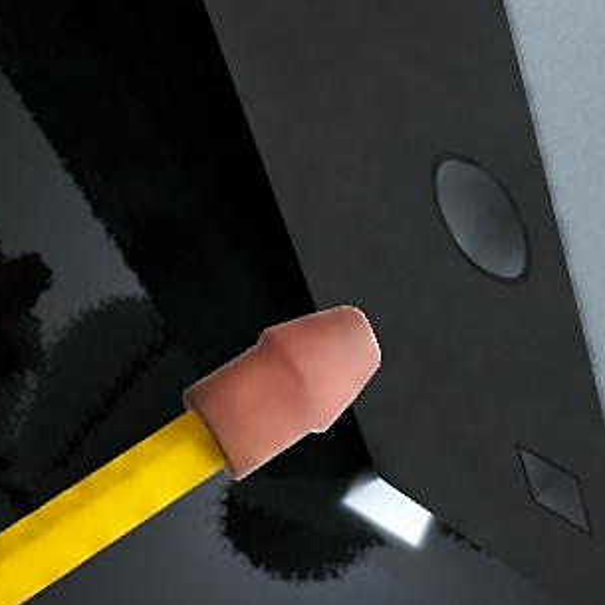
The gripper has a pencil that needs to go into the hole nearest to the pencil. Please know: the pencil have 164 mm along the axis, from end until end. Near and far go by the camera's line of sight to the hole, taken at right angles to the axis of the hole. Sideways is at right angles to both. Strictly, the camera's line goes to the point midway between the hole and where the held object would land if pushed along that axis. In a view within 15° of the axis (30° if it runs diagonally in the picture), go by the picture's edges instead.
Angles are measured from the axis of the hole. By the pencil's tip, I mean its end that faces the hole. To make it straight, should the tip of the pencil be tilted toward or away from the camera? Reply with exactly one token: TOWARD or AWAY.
AWAY
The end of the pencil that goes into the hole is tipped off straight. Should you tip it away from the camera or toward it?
away
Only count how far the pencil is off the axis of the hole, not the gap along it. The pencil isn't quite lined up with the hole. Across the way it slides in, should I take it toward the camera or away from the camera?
toward
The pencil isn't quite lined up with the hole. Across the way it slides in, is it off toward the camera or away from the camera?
away
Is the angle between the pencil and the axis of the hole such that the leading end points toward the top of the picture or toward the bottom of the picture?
down
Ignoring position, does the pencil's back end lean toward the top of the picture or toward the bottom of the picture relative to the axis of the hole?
up
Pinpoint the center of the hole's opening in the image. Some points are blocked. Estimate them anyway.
(479, 219)
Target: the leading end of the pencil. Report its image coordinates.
(367, 332)
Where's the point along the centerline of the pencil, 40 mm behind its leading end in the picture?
(68, 529)
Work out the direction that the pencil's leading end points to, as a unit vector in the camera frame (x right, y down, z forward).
[0.82, -0.48, 0.32]
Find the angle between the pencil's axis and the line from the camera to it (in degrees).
74.6°
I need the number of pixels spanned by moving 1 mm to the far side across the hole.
4.1
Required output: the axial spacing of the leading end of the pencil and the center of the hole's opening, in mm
20.0 mm
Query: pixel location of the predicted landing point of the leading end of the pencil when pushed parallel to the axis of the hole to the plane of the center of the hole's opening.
(483, 244)
